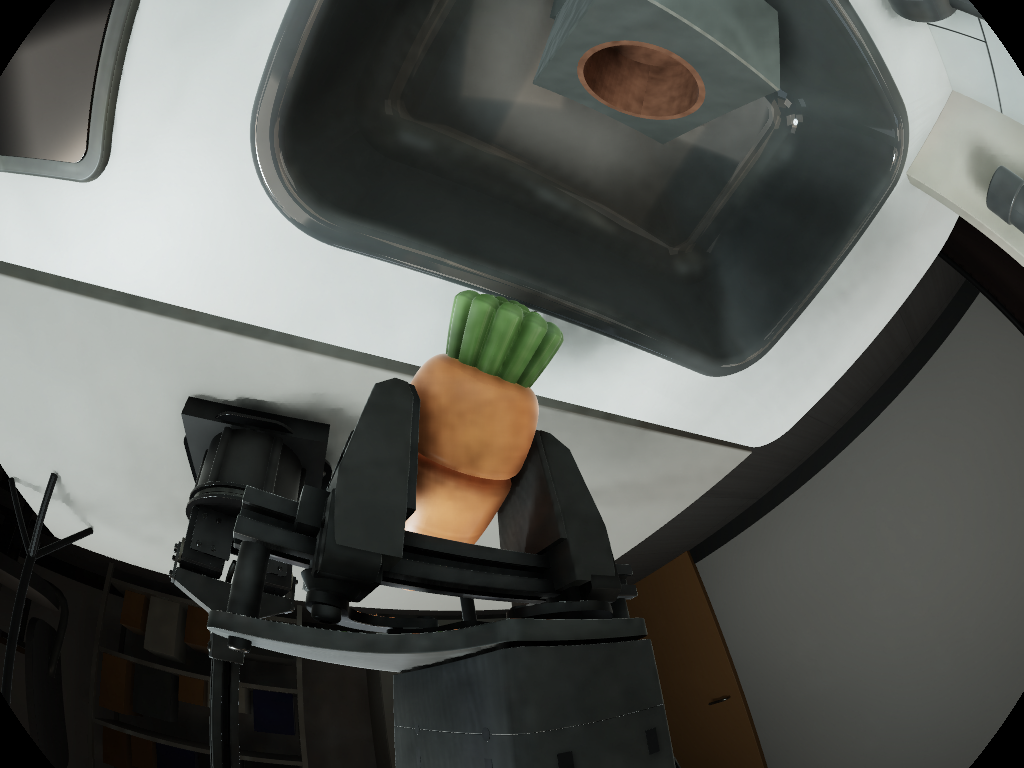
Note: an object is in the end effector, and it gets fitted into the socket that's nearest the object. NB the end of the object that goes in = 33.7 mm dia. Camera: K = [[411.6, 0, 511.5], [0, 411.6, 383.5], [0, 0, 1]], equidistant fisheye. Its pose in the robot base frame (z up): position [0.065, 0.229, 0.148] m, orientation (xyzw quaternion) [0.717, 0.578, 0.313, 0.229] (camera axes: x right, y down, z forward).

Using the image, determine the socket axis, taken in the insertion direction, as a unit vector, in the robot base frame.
[-0.71, 0.47, -0.53]

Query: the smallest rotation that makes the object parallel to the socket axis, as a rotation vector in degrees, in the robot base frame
[-4, 2, 7]

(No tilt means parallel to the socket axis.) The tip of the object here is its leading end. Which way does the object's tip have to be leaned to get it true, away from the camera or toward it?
Toward

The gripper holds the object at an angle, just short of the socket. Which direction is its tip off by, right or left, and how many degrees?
Right, 8 degrees

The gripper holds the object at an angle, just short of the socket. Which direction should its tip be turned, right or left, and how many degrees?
Left, 8 degrees
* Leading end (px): [516, 301]
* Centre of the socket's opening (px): [640, 83]
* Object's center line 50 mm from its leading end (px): [447, 468]
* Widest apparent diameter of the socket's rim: 118 px
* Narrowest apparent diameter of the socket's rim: 66 px
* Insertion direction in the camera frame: [0.26, -0.96, -0.12]
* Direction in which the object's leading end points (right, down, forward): [0.39, -0.92, -0.07]
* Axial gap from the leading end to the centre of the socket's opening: 79 mm
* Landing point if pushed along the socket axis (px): [582, 69]
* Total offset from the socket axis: 19 mm
